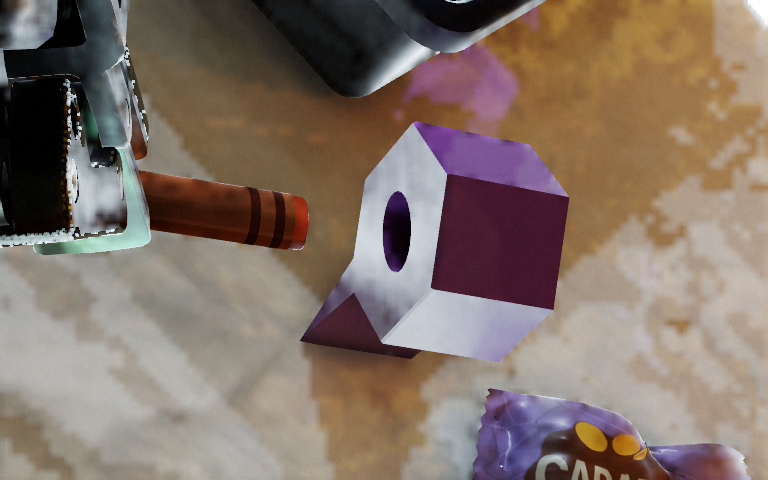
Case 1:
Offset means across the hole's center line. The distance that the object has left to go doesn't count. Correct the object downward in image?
No

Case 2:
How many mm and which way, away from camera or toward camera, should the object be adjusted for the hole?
2.1 mm toward the camera.

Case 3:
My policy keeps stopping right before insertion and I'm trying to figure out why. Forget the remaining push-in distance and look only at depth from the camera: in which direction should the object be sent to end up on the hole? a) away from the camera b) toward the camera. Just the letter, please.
b

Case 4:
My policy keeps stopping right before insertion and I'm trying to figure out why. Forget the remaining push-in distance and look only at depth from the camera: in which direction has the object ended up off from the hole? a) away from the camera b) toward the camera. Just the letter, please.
a

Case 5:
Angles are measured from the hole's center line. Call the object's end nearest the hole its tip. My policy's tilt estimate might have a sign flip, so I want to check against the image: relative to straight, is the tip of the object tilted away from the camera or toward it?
The tip is tilted toward the camera.
